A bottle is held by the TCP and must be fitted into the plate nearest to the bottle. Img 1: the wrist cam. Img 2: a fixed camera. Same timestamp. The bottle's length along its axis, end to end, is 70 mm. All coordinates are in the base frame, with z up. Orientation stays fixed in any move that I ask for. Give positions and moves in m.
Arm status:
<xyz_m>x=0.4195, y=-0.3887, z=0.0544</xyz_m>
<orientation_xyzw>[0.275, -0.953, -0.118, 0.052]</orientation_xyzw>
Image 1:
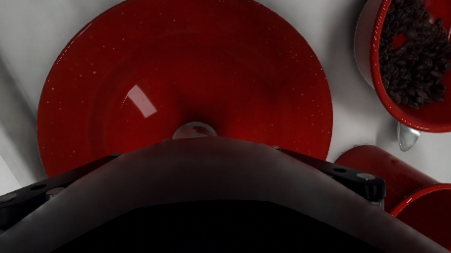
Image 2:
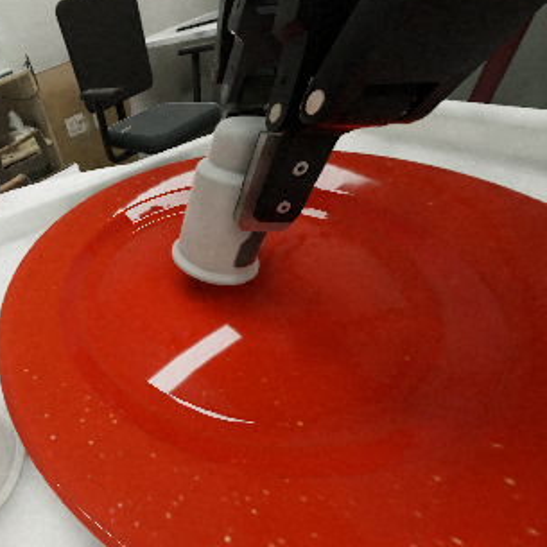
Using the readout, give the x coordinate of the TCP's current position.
0.4195

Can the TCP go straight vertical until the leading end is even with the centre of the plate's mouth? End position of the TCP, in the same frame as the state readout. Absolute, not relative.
x=0.4195, y=-0.3887, z=0.0485
